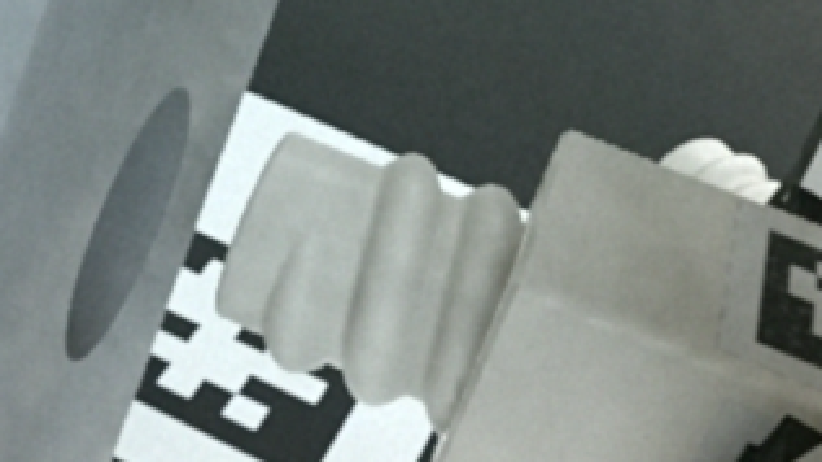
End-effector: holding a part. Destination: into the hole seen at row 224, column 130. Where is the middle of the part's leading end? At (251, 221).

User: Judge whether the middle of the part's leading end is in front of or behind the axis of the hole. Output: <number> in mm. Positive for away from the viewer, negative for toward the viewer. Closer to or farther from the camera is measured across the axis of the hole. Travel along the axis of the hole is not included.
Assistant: +17.3
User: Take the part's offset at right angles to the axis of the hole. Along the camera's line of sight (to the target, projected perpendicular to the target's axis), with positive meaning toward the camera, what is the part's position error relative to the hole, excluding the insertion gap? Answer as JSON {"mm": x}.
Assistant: {"mm": -17.3}
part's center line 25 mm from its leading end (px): (487, 318)
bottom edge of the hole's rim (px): (75, 362)
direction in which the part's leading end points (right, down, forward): [-0.91, -0.36, 0.17]
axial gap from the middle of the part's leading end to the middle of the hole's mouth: 7.7 mm
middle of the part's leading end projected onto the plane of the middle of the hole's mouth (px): (181, 193)
